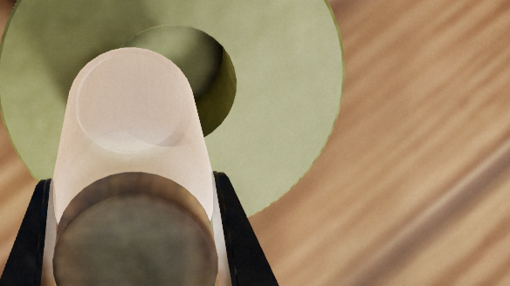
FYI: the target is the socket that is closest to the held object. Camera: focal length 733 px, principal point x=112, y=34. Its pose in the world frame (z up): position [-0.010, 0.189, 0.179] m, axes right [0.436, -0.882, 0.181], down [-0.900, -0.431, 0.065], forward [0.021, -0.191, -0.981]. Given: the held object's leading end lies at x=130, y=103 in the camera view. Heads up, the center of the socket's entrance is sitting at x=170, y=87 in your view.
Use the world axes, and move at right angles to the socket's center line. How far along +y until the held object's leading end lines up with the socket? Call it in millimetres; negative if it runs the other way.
-6

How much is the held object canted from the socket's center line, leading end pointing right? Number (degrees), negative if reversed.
0.5

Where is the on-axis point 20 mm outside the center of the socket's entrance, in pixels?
x=179, y=133

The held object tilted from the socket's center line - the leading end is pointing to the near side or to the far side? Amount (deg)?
1.1 degrees to the far side

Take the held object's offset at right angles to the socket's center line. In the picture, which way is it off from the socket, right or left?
left

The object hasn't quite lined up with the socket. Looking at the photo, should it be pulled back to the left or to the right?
It should be pulled back to the right.

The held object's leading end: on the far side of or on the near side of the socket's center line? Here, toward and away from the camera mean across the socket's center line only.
Far side

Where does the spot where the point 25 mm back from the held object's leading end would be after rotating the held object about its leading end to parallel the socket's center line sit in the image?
x=134, y=168

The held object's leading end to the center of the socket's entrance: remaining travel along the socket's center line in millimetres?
3 mm

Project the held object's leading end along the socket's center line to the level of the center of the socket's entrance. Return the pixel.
x=130, y=97

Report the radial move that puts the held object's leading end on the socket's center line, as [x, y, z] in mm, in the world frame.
[5.1, -5.6, 1.9]

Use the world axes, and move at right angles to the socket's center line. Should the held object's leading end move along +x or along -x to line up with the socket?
+x

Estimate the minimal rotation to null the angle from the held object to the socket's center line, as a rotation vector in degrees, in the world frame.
[1, -1, 0]

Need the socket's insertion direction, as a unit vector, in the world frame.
[0.30, -0.05, -0.95]
